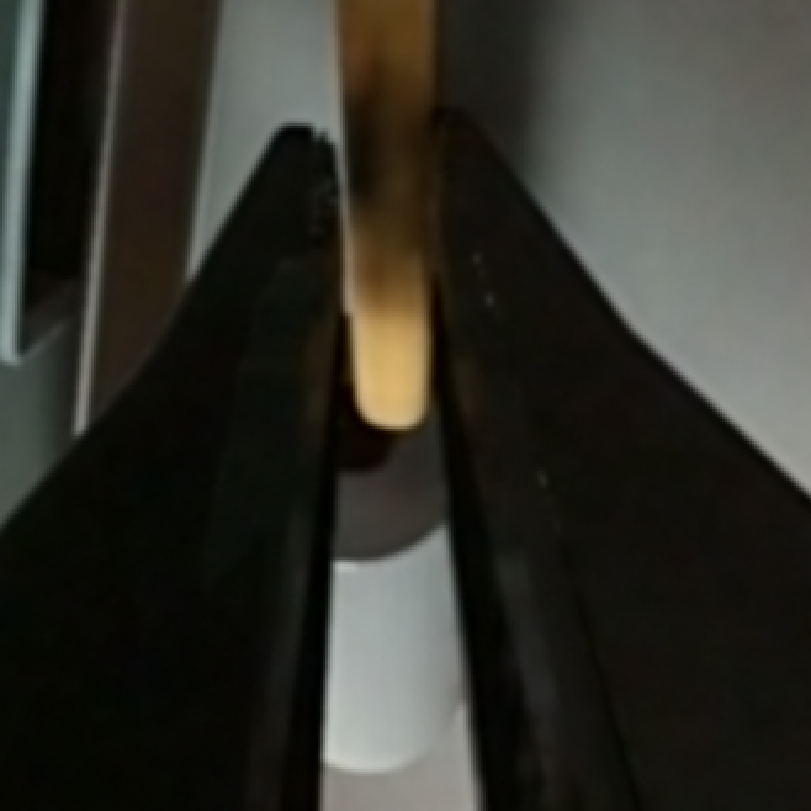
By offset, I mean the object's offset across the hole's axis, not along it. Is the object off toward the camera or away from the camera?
toward the camera

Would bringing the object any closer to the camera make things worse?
Yes

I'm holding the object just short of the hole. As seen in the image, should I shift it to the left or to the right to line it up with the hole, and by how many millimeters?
To the left, 5 mm

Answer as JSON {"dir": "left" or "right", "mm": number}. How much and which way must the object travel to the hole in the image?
{"dir": "left", "mm": 5}
